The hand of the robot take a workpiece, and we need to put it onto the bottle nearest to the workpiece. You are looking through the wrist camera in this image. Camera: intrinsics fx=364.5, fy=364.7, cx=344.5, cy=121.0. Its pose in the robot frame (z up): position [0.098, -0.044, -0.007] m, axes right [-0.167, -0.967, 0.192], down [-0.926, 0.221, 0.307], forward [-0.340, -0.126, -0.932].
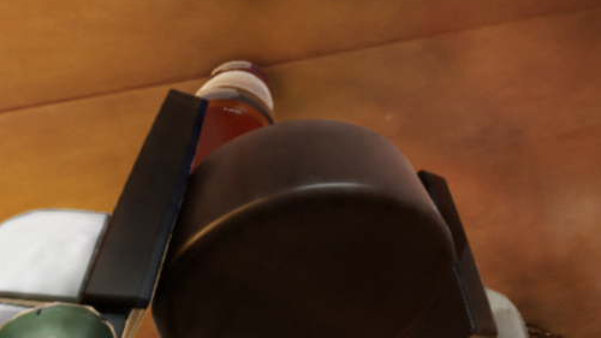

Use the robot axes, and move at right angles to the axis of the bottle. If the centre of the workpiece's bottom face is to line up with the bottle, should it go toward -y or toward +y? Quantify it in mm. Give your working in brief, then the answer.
Move to the right ≈ -23.3 mm, along [-0.34, -0.94, 0.00]
Move further from the camera ≈ 18.3 mm, along [-0.94, 0.34, 0.00]
y: -23.3 × -0.94 + 18.3 × 0.34 = 28.1 mm
Answer: +y, 28.1 mm

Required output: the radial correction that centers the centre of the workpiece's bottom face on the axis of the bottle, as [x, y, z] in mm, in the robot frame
[-9.2, 28.2, 0.0]

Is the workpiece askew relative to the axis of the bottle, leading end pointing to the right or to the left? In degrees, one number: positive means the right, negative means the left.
-4

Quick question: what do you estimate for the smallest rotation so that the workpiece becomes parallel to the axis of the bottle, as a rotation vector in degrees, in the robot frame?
[1, 13, 0]

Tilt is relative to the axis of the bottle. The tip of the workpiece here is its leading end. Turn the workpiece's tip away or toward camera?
away

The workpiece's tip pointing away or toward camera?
toward

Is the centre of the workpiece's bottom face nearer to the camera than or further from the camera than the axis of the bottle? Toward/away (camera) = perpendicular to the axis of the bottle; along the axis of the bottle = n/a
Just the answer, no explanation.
nearer

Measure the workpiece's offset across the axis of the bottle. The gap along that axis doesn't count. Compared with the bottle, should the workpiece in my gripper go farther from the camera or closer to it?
It should go farther from the camera.
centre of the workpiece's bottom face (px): (303, 220)
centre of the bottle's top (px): (220, 160)
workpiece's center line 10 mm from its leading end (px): (309, 260)
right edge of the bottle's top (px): (275, 164)
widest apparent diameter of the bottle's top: 112 px
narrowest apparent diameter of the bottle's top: 99 px
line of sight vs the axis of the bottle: 25°
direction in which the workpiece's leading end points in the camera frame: [-0.21, -0.50, 0.84]
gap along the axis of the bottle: 67.7 mm
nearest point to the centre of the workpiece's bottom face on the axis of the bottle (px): (179, 292)
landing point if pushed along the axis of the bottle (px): (288, 121)
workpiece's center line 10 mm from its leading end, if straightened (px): (308, 251)
